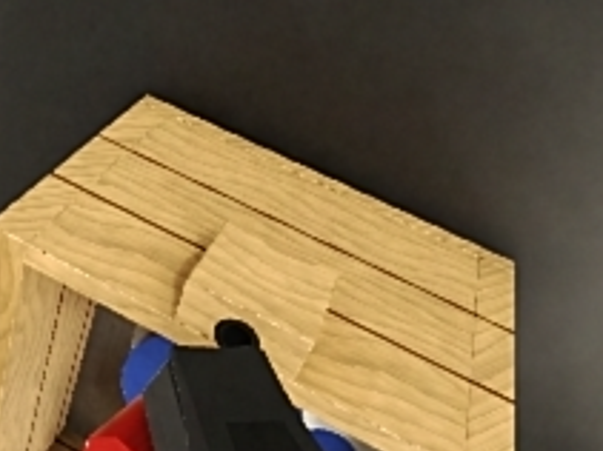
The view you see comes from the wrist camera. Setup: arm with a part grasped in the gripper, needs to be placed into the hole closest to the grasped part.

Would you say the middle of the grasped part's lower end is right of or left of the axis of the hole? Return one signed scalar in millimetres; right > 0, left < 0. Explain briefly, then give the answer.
Leading end at [248, 351], hole at [236, 338]
Gap along the axis ≈ 1.9 mm
Pushed straight in, it lands at [251, 346]
Its miss has a component of 16.3 px right
Scale that way ≈ 4.63 px/mm
Offset = 16.3 / 4.63 = 3.5 mm
Final answer: 3.5

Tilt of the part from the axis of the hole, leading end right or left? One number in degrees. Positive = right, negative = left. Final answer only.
13

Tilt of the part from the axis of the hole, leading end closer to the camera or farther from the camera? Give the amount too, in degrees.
8° farther

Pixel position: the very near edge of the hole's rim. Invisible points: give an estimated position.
[241, 327]

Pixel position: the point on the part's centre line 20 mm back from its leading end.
[199, 397]

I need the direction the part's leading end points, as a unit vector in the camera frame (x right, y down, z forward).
[0.53, -0.23, 0.82]
